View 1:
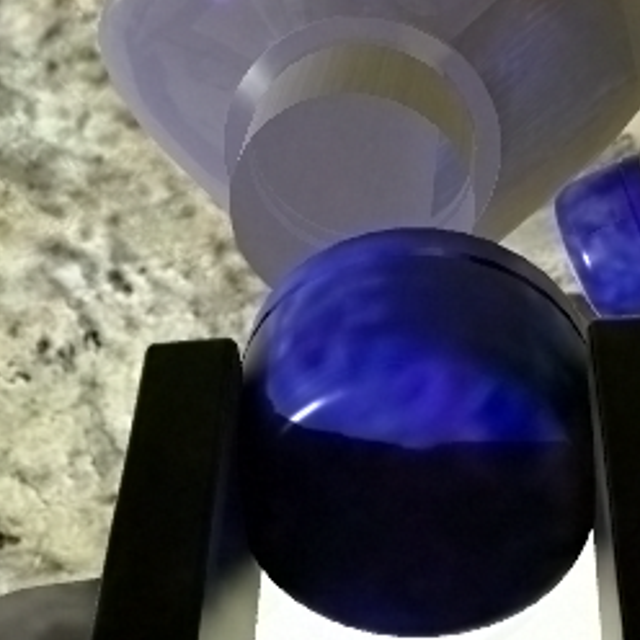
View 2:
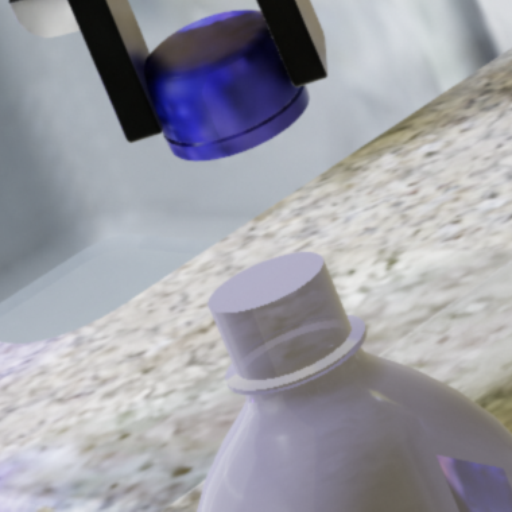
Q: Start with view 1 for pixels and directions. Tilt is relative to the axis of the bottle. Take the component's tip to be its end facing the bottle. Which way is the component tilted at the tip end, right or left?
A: Left
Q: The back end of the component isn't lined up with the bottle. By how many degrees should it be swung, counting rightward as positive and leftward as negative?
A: -2°
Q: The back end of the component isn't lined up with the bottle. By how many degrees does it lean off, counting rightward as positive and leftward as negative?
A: +2°
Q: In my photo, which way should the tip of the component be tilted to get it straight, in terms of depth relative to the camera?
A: Away from the camera
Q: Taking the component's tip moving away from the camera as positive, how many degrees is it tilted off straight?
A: -7°
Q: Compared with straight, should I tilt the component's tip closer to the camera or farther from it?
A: Farther from the camera.
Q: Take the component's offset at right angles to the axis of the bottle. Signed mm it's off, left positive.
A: -8 mm
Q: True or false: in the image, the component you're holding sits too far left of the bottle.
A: False
